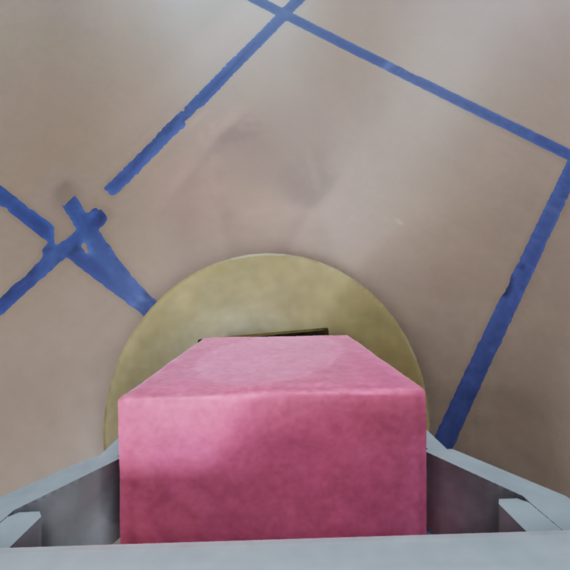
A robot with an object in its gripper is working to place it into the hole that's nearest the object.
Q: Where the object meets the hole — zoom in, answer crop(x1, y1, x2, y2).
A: crop(70, 240, 390, 560)
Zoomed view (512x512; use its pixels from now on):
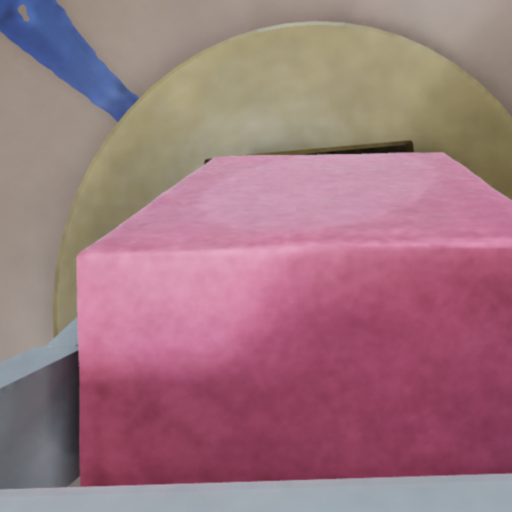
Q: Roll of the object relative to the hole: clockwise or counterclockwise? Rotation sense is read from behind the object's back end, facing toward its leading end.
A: Clockwise
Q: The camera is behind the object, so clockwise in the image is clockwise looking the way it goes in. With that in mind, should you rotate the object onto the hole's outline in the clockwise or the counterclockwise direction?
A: Rotate it in the counterclockwise direction.
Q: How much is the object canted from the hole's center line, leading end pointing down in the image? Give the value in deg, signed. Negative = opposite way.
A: -15
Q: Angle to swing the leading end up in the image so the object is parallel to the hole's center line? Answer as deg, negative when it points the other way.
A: -15
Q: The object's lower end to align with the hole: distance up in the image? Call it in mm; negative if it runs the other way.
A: 0
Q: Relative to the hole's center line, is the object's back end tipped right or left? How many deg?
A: 1° right
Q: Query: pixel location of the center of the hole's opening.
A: (315, 262)
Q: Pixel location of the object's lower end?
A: (330, 269)
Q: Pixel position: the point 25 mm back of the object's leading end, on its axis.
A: (329, 328)
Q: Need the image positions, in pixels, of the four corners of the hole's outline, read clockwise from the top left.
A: (202, 158), (412, 140), (442, 379), (202, 404)
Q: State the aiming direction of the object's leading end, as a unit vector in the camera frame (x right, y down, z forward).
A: [-0.02, 0.01, 1.00]
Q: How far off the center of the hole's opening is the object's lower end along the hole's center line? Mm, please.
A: Can't tell exactly from nearly end-on: roughly 5 to 19 mm. A side view would settle it.
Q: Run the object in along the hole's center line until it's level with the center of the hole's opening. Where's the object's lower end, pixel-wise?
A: (330, 263)
